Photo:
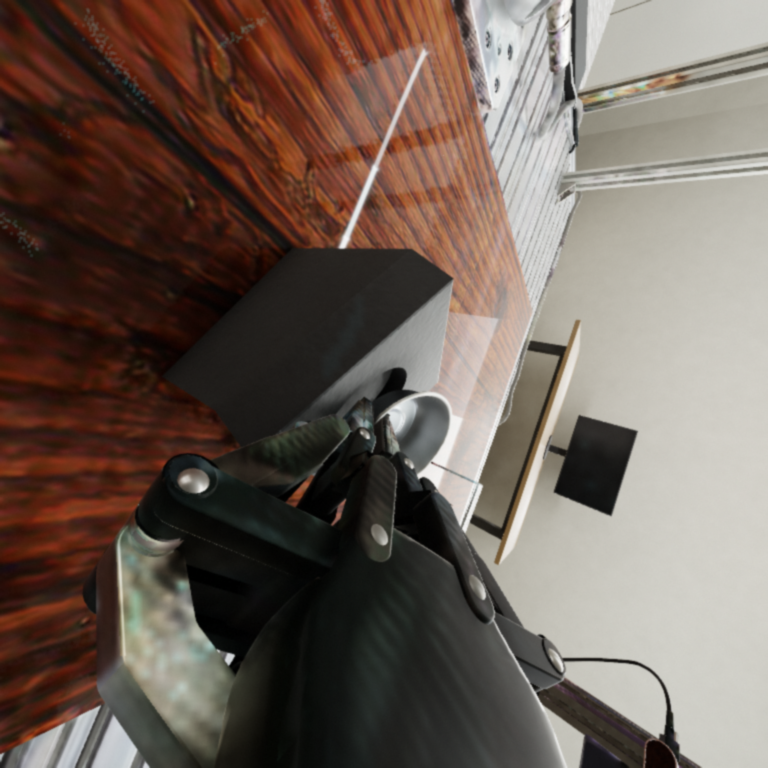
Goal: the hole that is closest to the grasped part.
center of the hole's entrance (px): (367, 409)
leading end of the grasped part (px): (385, 426)
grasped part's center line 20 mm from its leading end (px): (403, 445)
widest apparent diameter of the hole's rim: 112 px
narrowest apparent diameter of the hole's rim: 36 px
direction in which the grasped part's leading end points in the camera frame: [-0.55, -0.49, 0.68]
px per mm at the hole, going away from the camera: 0.5
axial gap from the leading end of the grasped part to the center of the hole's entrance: 12.4 mm
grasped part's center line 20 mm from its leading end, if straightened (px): (406, 448)
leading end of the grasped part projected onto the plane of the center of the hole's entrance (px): (372, 413)
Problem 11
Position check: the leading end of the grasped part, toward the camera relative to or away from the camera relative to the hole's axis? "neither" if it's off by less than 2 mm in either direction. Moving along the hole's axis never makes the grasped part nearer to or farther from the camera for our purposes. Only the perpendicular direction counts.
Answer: away
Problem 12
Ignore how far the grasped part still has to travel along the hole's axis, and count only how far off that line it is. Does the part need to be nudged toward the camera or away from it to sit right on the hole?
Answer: Toward it
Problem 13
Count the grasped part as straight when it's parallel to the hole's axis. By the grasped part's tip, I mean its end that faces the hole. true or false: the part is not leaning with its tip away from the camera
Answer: false
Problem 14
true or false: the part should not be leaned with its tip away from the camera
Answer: true
